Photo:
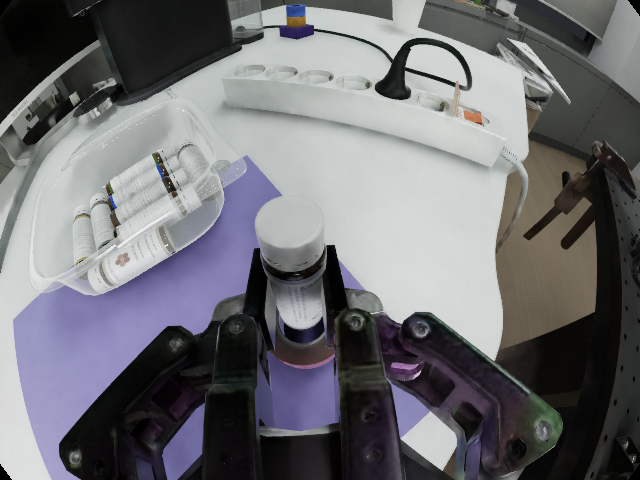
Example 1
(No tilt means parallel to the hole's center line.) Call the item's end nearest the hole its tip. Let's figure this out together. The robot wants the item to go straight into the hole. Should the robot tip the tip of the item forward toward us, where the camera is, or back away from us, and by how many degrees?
Back away from us, 5 degrees.
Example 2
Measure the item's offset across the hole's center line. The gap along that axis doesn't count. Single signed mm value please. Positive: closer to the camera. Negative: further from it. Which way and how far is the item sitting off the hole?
-4.4
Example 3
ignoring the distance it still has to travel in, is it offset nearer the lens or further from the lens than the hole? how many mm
further from the lens, 4.4 mm
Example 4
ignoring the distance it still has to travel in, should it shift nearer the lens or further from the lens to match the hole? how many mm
nearer the lens, 4.4 mm
